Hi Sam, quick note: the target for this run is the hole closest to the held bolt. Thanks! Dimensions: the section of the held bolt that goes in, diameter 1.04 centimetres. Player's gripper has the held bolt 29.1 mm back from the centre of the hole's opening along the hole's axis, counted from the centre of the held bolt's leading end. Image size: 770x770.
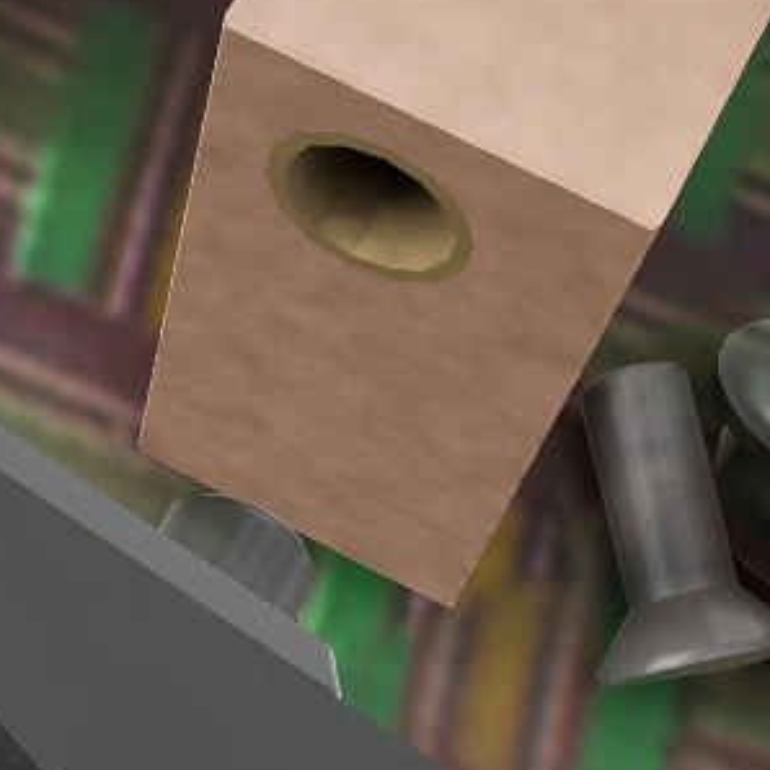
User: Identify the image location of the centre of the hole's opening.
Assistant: (368, 209)
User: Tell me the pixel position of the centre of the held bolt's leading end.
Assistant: (250, 530)
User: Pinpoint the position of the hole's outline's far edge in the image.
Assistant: (345, 251)
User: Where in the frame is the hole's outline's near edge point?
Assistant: (393, 163)
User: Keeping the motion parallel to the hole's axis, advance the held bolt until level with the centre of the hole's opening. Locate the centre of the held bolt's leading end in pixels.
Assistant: (445, 185)
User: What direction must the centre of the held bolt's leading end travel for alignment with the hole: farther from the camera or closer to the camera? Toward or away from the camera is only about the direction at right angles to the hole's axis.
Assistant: farther
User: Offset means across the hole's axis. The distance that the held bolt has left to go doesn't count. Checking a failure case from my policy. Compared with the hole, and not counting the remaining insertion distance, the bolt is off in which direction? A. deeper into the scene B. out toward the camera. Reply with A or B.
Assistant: B
